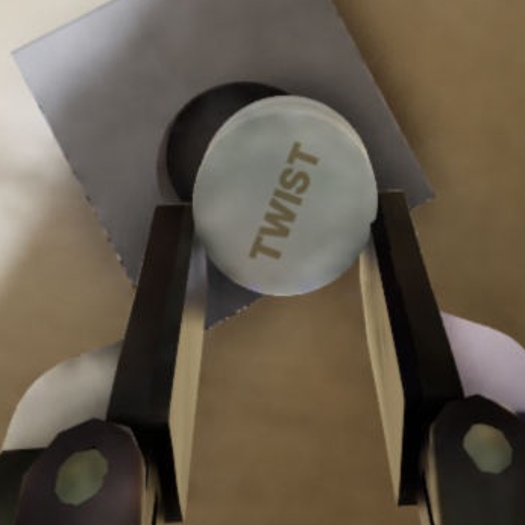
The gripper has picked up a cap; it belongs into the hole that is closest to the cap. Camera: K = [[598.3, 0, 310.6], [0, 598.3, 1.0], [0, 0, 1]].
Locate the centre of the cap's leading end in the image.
(286, 176)

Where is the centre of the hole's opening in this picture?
(242, 165)

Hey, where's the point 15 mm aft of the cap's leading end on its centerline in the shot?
(284, 195)

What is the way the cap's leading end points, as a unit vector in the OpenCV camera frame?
[-0.03, 0.09, 1.00]

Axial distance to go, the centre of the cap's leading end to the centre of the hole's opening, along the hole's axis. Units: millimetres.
Unclear from nearly end-on: roughly 0 to 6 mm. A side view would help.

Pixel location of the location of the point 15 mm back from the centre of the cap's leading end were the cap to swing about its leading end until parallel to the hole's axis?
(289, 197)

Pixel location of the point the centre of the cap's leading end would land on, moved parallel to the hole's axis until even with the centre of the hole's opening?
(285, 174)

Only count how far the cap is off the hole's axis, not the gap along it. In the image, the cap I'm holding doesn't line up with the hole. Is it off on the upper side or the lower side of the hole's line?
lower

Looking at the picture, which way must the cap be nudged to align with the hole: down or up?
Up

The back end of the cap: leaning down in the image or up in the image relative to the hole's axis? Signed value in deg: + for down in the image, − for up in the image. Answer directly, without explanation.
-1
